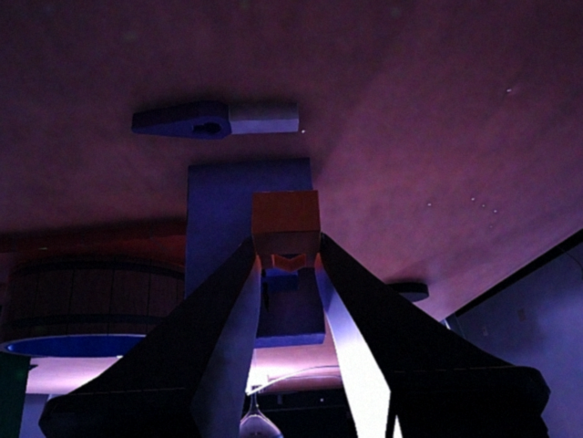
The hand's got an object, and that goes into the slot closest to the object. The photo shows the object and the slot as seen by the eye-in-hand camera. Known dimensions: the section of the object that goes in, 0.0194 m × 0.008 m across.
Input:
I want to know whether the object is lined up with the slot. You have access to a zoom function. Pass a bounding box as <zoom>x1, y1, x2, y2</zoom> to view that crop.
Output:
<zoom>230, 170, 390, 330</zoom>
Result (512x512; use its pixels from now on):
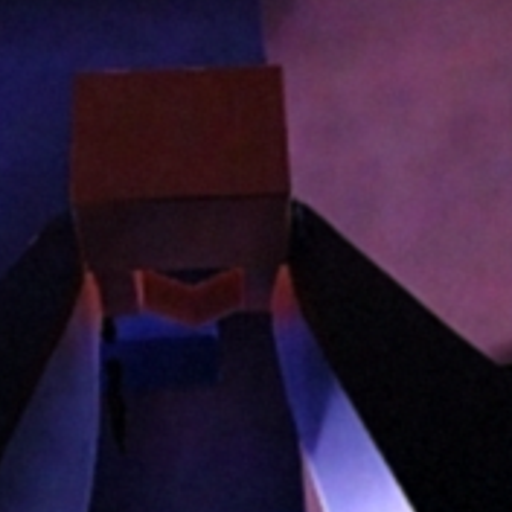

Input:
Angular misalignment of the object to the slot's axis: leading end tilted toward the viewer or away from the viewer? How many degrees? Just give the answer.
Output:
toward, 8°

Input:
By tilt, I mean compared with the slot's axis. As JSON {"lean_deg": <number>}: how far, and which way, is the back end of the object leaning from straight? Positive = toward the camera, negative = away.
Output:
{"lean_deg": -8}

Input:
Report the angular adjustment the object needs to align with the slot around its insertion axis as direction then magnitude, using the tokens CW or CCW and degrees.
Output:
CCW 2

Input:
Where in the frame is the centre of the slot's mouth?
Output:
(123, 344)

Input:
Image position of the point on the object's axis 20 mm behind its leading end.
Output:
(187, 233)

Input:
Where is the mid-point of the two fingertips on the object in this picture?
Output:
(188, 243)

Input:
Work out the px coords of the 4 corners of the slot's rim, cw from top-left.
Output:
(28, 305), (214, 293), (220, 383), (30, 396)

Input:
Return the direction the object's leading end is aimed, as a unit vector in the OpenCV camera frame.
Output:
[0.03, 0.51, 0.86]

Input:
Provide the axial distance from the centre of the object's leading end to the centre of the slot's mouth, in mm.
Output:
10.3 mm

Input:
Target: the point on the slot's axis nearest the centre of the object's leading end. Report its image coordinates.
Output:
(116, 321)

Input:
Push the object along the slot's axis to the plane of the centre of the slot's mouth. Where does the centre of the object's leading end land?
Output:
(197, 338)
